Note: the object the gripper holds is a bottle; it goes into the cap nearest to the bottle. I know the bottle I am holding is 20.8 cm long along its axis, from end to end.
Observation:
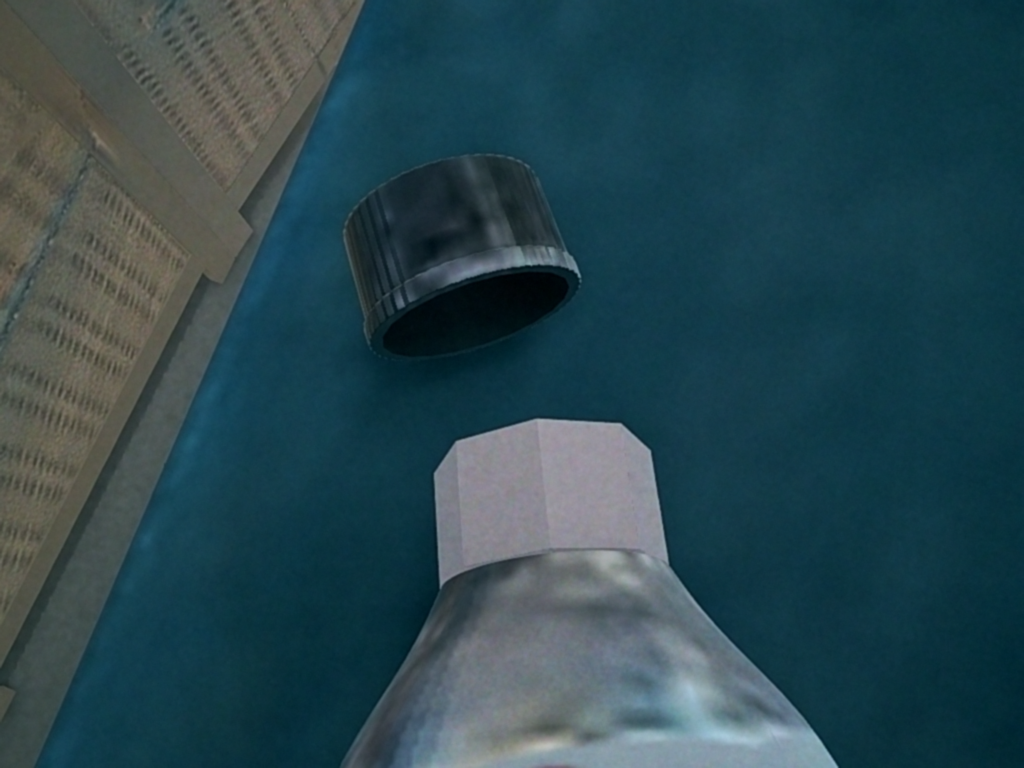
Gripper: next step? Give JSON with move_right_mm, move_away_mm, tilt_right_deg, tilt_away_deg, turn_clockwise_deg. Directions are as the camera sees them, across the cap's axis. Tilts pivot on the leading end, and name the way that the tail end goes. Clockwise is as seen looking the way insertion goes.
{"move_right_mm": -2.2, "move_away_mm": 14.0, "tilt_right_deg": 12, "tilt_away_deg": 12, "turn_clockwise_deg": 0}

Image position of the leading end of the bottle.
(541, 461)

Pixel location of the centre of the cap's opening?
(476, 316)

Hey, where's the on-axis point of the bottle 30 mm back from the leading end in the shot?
(568, 703)

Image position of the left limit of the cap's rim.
(383, 347)

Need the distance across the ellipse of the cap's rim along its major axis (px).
195 px

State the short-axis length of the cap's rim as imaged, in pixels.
62 px

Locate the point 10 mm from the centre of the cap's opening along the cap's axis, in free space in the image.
(497, 377)

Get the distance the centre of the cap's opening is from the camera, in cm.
14.1 cm

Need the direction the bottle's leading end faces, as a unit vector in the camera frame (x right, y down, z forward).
[-0.09, -0.90, 0.43]

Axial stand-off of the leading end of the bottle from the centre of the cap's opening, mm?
26.2 mm

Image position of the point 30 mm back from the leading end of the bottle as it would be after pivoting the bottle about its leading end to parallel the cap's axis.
(620, 692)

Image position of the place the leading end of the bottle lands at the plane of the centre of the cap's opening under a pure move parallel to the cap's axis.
(480, 280)
